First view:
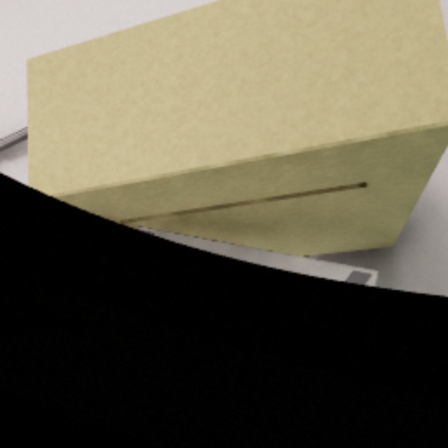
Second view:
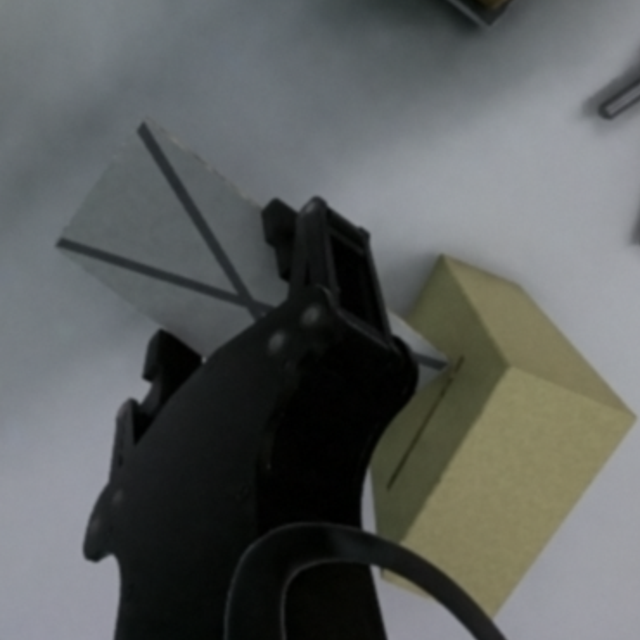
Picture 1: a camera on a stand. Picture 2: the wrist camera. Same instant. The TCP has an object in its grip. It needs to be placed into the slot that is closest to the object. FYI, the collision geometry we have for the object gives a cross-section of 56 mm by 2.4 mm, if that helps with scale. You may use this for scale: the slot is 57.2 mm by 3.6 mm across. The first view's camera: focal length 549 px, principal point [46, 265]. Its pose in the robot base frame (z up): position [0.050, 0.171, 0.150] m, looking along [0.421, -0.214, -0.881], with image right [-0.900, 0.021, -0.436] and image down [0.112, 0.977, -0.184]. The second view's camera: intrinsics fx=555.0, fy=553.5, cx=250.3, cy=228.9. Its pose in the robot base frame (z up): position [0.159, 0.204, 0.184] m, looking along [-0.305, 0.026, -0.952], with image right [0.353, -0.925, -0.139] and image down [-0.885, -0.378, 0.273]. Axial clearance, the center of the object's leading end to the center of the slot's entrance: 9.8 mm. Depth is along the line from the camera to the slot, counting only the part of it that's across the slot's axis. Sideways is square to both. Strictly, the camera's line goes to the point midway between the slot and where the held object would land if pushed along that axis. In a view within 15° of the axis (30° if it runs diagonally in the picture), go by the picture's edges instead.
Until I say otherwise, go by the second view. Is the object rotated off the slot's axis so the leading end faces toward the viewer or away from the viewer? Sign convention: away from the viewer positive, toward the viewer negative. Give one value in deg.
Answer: +12

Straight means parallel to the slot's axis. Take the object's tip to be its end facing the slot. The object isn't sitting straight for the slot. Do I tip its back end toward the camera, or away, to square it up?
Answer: Away

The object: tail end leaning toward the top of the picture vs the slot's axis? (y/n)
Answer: yes

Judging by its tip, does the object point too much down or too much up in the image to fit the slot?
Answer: down

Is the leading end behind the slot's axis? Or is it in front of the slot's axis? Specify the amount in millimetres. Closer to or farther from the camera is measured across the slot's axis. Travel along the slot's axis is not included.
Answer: behind, 4.9 mm

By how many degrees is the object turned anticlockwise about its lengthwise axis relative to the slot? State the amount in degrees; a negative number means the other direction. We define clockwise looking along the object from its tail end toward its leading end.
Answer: -5

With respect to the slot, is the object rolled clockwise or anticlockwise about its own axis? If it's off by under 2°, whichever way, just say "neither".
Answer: clockwise
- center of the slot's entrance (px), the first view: [233, 204]
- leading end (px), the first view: [247, 247]
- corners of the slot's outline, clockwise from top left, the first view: [118, 220], [370, 181], [368, 186], [122, 223]
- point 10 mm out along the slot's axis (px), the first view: [237, 245]
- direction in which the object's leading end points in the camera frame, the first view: [0.28, -0.95, 0.13]
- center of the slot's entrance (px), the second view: [423, 425]
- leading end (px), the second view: [392, 411]
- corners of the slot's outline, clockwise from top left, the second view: [462, 354], [464, 359], [387, 492], [386, 485]
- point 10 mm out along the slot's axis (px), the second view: [395, 414]
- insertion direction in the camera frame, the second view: [0.93, 0.38, -0.03]
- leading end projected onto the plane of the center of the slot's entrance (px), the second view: [419, 422]
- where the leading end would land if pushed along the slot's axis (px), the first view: [243, 208]

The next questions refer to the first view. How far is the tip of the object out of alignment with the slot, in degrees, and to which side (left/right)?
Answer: 18 degrees, right
